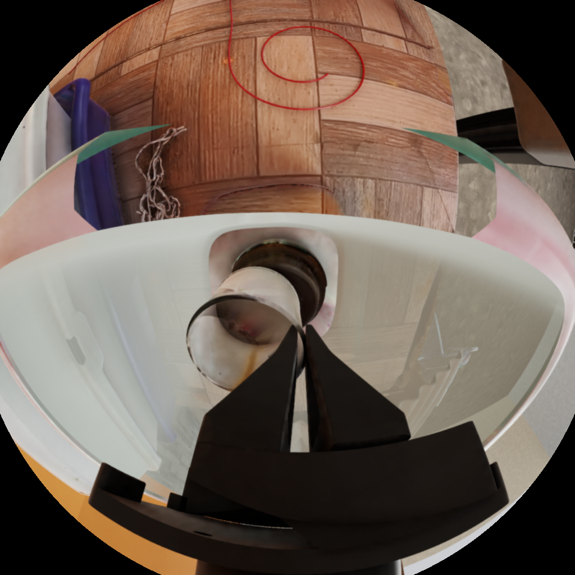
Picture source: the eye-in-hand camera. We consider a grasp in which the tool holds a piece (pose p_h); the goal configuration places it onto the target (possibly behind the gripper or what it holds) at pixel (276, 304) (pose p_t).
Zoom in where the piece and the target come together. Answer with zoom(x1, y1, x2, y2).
zoom(200, 240, 350, 390)
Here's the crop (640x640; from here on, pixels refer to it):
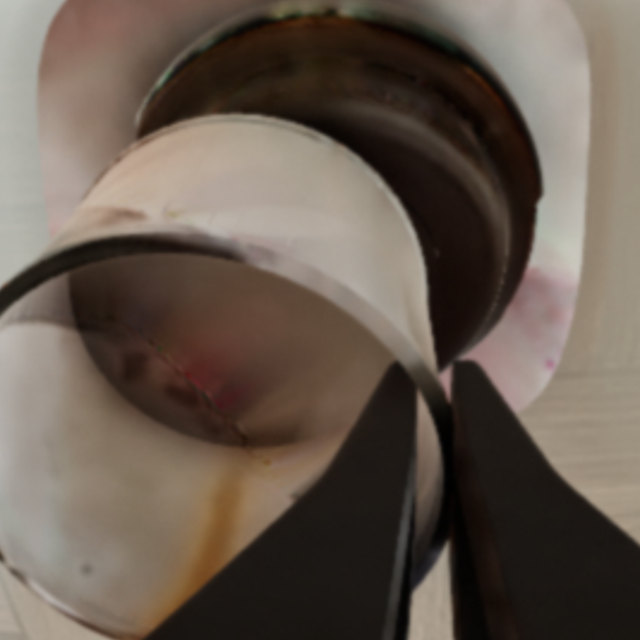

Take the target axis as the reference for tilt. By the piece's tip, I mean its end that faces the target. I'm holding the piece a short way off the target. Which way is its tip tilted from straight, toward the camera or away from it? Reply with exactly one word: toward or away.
away

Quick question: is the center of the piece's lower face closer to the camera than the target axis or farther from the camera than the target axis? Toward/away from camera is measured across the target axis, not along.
Farther

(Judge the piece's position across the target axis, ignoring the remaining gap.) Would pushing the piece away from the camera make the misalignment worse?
Yes
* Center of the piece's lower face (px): (242, 293)
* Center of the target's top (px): (325, 276)
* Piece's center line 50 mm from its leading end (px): (197, 461)
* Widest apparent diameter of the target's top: 266 px
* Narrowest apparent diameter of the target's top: 233 px
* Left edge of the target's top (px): (191, 257)
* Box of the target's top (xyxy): [191, 150, 457, 383]
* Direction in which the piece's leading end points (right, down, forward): [-0.02, -0.33, 0.94]
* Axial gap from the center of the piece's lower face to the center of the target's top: 5.3 mm
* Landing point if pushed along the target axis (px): (245, 278)
